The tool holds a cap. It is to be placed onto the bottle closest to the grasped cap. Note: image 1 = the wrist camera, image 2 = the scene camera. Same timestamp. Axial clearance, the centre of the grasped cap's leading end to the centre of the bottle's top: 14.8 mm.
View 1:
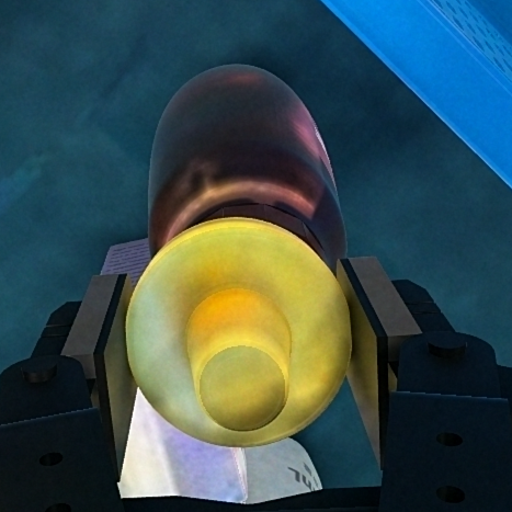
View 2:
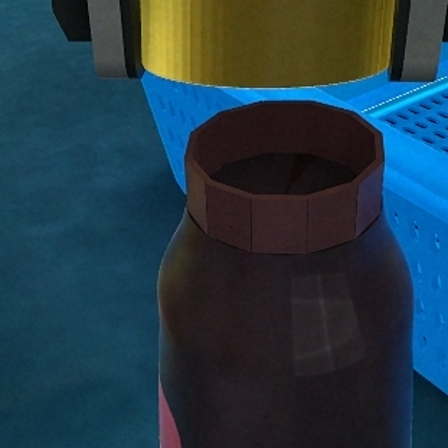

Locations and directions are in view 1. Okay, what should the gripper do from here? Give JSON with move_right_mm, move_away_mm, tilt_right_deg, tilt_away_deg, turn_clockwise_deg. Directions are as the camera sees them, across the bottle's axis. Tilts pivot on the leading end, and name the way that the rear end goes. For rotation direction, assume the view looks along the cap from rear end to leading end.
{"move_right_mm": 3.5, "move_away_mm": 1.9, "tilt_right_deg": -1, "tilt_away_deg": 14, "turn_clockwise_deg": 0}
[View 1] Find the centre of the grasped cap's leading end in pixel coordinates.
(236, 320)
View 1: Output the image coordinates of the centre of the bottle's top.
(251, 296)
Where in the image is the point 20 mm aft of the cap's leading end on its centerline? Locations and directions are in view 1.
(238, 345)
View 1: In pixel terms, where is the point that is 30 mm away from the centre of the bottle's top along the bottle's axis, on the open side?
(258, 367)
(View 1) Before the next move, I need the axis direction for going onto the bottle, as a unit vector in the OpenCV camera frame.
[0.07, -0.30, 0.95]
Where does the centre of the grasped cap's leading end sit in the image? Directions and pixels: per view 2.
(263, 61)
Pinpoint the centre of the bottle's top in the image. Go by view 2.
(283, 145)
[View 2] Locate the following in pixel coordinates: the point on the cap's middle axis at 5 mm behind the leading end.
(264, 30)
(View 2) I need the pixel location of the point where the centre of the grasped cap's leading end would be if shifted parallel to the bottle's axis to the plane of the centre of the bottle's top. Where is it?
(264, 140)
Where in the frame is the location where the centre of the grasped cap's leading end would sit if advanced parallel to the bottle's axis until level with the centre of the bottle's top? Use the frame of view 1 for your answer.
(234, 289)
